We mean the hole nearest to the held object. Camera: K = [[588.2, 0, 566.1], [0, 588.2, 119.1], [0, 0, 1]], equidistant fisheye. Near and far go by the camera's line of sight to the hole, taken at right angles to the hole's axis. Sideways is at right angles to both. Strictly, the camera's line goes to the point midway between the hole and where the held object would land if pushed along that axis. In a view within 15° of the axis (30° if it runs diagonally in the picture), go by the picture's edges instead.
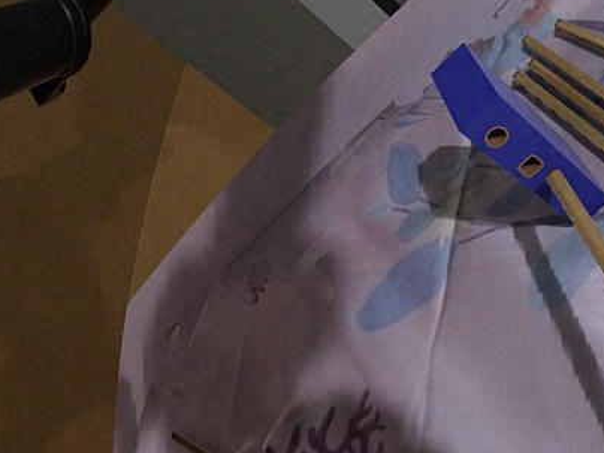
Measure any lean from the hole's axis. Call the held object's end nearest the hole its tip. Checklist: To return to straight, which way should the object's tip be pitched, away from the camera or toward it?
The tip should be pitched 4° toward the camera.
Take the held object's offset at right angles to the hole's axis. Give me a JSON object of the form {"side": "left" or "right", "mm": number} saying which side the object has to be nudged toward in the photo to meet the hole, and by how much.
{"side": "left", "mm": 4.9}
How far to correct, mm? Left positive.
4.9 mm
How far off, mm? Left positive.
-4.9 mm
